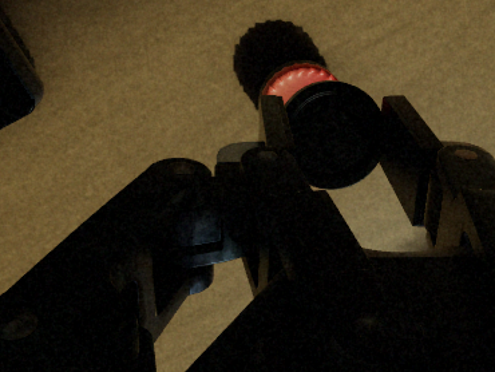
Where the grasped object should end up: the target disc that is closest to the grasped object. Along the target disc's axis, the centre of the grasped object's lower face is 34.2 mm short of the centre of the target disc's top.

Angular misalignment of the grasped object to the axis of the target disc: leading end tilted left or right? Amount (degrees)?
3° right
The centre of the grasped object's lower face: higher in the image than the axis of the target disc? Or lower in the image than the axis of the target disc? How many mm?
4 mm higher
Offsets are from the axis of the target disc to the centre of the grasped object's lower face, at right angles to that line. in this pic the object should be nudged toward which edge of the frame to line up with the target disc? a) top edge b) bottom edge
b
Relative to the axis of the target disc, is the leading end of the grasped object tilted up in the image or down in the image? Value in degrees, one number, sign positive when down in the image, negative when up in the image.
13
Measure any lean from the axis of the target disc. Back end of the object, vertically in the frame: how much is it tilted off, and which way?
13°, up
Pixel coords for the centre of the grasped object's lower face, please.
(328, 132)
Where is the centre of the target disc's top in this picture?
(304, 109)
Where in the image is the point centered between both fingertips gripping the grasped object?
(328, 125)
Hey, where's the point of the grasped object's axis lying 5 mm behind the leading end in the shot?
(331, 135)
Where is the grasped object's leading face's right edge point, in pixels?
(380, 131)
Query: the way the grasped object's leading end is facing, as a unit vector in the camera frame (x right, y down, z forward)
[-0.04, -0.06, 1.00]
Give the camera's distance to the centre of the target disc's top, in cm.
20.8 cm
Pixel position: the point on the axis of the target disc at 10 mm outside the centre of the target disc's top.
(310, 118)
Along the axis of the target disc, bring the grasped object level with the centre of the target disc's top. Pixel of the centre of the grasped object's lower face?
(306, 98)
